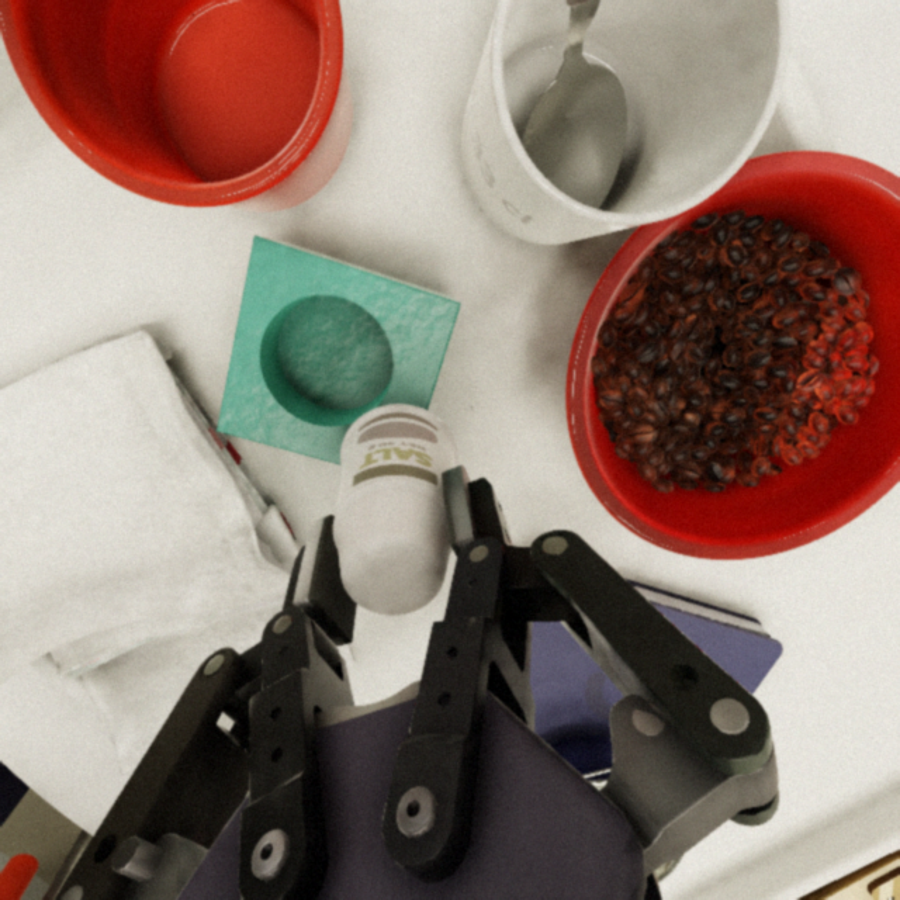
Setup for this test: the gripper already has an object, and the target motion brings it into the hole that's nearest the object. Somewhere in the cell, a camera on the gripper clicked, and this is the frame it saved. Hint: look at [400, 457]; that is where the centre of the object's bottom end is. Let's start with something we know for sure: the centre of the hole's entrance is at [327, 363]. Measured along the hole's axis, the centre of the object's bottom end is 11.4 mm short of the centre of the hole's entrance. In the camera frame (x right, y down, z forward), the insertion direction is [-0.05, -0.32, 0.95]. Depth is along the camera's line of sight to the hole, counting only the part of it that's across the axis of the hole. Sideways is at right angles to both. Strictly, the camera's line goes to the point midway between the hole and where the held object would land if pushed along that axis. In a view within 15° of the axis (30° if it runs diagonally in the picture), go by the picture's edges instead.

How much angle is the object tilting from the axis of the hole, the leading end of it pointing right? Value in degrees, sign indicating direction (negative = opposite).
-4
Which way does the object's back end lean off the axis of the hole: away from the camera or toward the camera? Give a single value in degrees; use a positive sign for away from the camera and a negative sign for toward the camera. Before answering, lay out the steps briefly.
Leading end at [400, 457]
50 mm back along its center line: [395, 535]
If it were straight, that would be at [393, 511]
The difference has a component of 22.1 px away from the camera
At about 3.0 px/mm, that's 22.1 / 3.0 = 7.4 mm
Its back end leans asin(7.4 / 50) = 9° that way, so its leading end points toward the camera
So: 9
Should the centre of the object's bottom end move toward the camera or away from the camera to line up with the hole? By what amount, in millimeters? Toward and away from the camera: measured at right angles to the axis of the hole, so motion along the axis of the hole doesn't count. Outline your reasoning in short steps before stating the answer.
Leading end at [400, 457], hole at [327, 363]
Gap along the axis ≈ 11.4 mm
Pushed straight in, it lands at [401, 447]
Its miss has a component of 49.2 px away from the camera
Scale that way ≈ 2.41 px/mm
Offset = 49.2 / 2.41 = 20.4 mm
So: toward, 20.4 mm
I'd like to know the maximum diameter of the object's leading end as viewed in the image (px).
116 px
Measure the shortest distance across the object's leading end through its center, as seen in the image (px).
101 px
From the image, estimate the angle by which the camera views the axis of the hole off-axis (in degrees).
14 degrees
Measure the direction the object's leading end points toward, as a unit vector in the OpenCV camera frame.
[-0.06, -0.47, 0.88]
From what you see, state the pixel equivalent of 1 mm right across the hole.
2.7
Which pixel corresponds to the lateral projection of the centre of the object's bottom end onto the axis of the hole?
[321, 368]
